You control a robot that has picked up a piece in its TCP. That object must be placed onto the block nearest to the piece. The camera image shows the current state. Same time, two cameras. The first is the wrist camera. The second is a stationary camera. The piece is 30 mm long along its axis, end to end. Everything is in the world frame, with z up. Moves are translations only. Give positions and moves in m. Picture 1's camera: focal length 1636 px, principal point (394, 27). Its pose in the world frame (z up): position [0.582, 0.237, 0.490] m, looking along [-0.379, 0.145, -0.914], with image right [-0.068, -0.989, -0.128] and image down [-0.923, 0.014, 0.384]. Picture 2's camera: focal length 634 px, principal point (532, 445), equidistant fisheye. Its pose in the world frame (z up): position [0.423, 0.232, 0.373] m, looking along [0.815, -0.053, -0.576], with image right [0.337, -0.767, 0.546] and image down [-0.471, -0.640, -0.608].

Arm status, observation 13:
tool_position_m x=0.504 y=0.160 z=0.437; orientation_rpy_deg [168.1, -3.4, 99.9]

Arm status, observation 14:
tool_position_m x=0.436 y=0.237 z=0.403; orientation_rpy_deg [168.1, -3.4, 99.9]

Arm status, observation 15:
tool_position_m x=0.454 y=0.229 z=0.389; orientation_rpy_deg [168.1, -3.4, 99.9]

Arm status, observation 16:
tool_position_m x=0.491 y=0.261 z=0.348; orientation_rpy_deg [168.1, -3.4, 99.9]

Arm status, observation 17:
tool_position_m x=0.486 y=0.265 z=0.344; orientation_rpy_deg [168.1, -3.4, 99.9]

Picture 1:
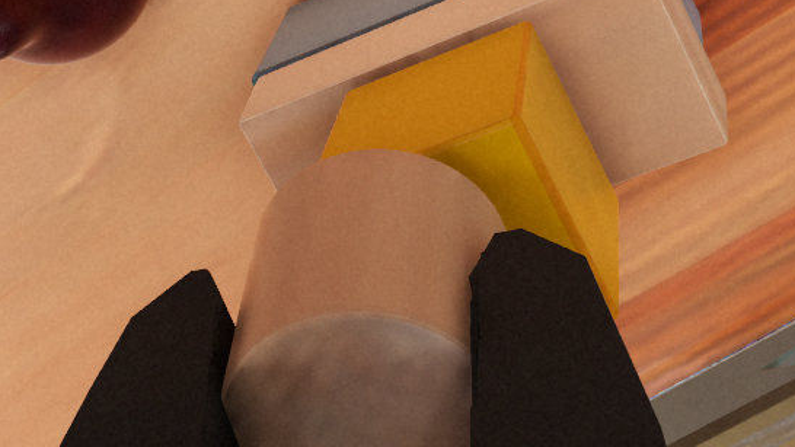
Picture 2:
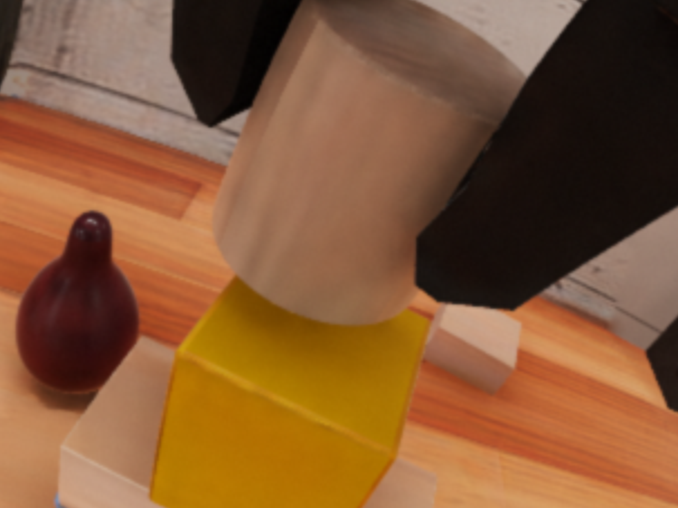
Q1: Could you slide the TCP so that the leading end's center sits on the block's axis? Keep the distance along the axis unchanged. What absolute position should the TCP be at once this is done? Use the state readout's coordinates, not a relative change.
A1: x=0.481 y=0.257 z=0.344
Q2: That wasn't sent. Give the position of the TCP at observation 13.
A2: x=0.504 y=0.160 z=0.437
